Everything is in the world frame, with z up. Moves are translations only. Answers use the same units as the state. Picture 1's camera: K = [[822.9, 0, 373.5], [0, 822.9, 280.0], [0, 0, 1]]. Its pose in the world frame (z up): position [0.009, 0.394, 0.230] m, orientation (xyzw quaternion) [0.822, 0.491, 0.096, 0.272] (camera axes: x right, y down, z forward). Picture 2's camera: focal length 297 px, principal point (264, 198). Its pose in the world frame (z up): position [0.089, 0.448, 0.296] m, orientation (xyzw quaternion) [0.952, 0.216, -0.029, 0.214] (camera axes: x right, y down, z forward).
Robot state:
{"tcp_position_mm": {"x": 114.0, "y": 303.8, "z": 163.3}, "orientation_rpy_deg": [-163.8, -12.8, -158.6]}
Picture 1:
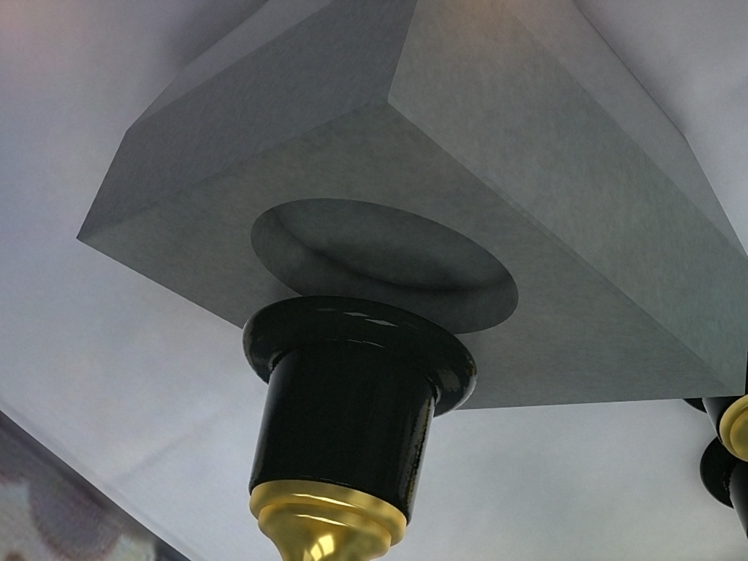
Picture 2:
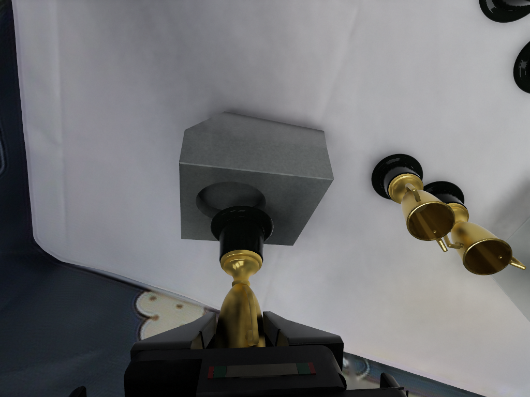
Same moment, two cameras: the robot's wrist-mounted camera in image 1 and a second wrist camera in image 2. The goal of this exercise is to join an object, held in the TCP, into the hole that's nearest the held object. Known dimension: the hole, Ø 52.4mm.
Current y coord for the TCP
303.8
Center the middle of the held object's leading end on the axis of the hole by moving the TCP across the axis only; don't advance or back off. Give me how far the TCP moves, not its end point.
{"x": -10.7, "y": 9.2, "z": 8.8}
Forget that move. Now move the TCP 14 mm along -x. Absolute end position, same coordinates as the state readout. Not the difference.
{"x": 100.0, "y": 303.8, "z": 163.3}
